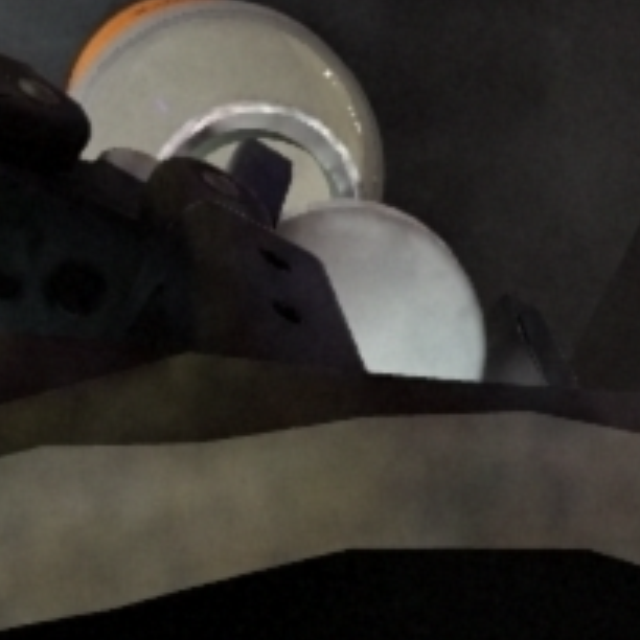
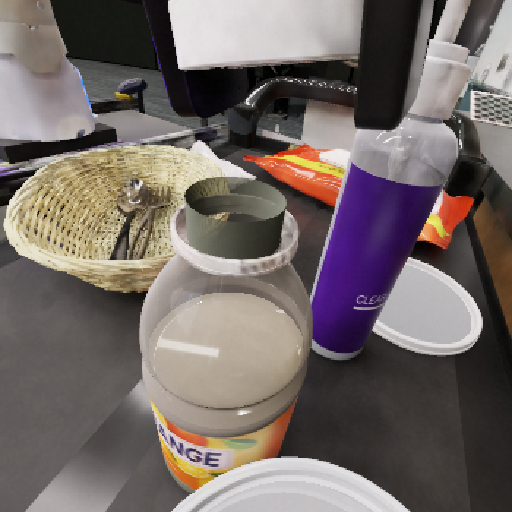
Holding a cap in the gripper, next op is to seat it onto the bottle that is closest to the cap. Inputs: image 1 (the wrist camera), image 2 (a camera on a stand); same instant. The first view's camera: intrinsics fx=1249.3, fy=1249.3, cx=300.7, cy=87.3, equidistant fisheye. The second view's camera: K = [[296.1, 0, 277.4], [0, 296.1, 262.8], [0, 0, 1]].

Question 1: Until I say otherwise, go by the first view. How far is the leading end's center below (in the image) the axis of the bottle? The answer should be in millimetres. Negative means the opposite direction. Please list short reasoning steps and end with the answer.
Leading end at [340, 339], bottle at [257, 219]
Gap along the axis ≈ 37.4 mm
Pushed straight on, it lands at [293, 267]
Its miss has a component of 48.8 px down in the image
Scale that way ≈ 6.37 px/mm
Offset = 48.8 / 6.37 = 7.7 mm
Final answer: 7.7
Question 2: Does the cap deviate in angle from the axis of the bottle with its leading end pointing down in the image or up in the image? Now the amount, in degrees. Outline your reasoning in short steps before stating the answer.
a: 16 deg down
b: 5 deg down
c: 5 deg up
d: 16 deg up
Leading end at [340, 339]
10 mm back along its center line: [341, 357]
If it were straight, that would be at [357, 364]
The difference has a component of 7.4 px up in the image
At about 8.05 px/mm, that's 7.4 / 8.05 = 0.9 mm
Its tail end leans asin(0.9 / 10) = 5° that way, so its leading end points down in the image
Final answer: b
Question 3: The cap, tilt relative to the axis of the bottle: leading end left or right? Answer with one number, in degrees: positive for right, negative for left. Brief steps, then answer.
Leading end at [340, 339]
10 mm back along its center line: [341, 357]
If it were straight, that would be at [357, 364]
The difference has a component of 15.4 px left
At about 8.39 px/mm, that's 15.4 / 8.39 = 1.8 mm
Its tail end leans asin(1.8 / 10) = 10° that way, so its leading end points right
Final answer: 10
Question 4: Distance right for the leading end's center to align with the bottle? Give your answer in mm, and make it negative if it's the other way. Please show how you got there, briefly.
Leading end at [340, 339], bottle at [257, 219]
Gap along the axis ≈ 37.4 mm
Pushed straight on, it lands at [293, 267]
Its miss has a component of 35.5 px right
Scale that way ≈ 6.49 px/mm
Offset = 35.5 / 6.49 = 5.5 mm
Final answer: -5.5
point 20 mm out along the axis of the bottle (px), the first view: [276, 249]
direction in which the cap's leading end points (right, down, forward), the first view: [0.02, -0.01, 1.00]
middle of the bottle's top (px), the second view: [238, 221]
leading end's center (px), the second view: [278, 63]
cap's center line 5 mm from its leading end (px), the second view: [276, 28]
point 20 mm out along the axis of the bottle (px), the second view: [242, 146]
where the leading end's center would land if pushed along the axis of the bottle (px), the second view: [259, 238]
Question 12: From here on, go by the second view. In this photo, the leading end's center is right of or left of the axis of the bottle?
right
